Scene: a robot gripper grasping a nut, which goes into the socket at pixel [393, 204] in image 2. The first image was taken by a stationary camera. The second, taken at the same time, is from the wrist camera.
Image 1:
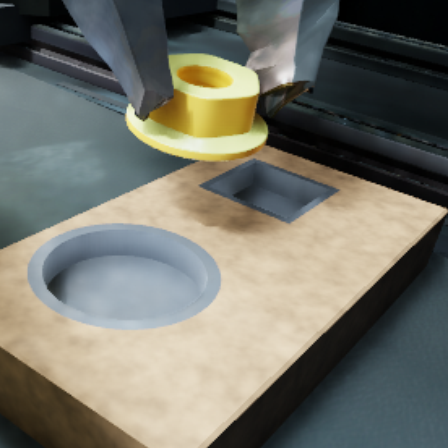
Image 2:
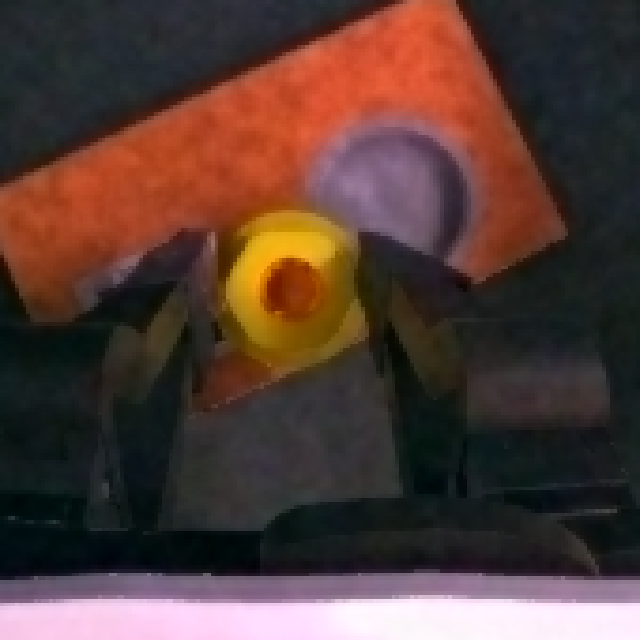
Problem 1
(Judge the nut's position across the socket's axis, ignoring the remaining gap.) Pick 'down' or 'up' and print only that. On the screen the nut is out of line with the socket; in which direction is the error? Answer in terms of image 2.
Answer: down

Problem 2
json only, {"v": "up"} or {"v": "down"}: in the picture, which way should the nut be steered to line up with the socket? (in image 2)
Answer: {"v": "up"}

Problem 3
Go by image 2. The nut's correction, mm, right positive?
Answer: 25.3 mm

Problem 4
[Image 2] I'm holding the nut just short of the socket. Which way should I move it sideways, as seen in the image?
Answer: Right.

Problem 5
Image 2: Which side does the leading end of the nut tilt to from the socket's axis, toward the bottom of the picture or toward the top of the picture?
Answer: Down
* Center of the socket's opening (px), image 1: (125, 270)
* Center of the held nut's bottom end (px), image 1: (196, 127)
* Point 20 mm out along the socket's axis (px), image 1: (129, 191)
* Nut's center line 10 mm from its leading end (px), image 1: (203, 87)
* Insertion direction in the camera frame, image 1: [-0.08, 0.78, 0.62]
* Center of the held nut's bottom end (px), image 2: (290, 289)
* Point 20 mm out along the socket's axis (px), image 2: (403, 206)
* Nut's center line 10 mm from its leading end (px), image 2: (290, 289)
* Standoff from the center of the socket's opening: 24.9 mm
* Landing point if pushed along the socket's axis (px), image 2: (290, 278)
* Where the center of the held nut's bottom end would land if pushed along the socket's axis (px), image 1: (186, 218)

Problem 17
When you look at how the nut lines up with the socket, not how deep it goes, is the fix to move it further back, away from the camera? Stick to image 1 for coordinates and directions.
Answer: No
